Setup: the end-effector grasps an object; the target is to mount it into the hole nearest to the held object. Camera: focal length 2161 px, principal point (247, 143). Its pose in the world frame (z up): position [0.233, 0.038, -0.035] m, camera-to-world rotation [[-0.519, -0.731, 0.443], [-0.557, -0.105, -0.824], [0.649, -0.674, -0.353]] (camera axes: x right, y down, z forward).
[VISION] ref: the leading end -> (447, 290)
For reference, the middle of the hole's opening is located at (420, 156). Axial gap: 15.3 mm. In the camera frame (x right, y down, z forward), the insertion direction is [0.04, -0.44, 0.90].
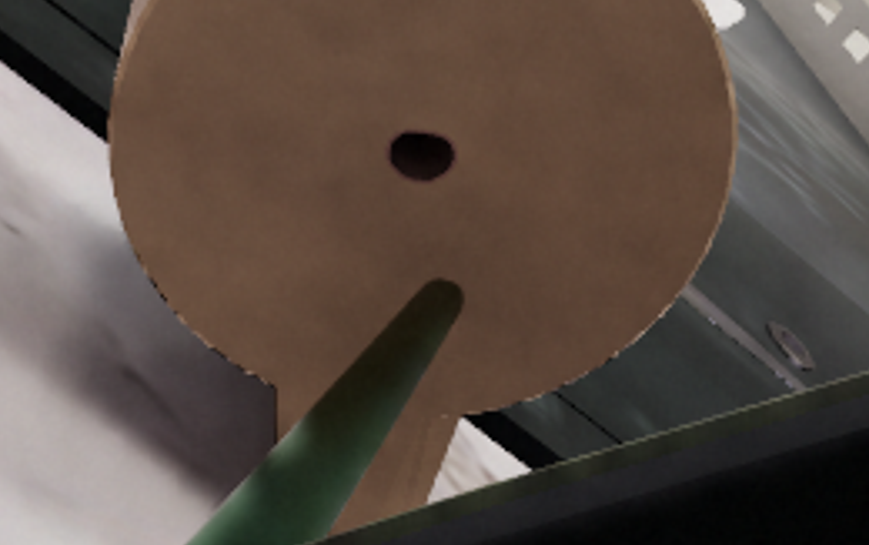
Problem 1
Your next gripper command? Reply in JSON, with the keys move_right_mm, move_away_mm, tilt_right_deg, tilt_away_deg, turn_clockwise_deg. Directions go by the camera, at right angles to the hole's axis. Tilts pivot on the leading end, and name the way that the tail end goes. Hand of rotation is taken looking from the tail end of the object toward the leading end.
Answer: {"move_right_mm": -1.0, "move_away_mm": -2.7, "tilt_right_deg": 15, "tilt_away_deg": 11, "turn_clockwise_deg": 0}

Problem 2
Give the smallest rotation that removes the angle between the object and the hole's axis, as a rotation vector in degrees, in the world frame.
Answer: [2, 2, 18]

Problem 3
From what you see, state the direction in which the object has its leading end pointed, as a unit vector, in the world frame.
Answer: [0.44, -0.90, 0.06]

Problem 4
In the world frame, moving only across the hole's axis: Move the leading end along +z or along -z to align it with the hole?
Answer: +z

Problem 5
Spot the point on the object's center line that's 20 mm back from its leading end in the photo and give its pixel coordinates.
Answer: (371, 400)

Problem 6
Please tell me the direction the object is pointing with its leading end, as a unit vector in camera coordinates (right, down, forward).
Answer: [0.31, -0.27, 0.91]

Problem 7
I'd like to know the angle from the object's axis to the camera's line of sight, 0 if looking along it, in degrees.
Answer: 23

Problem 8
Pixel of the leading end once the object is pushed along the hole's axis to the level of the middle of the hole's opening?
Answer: (437, 188)
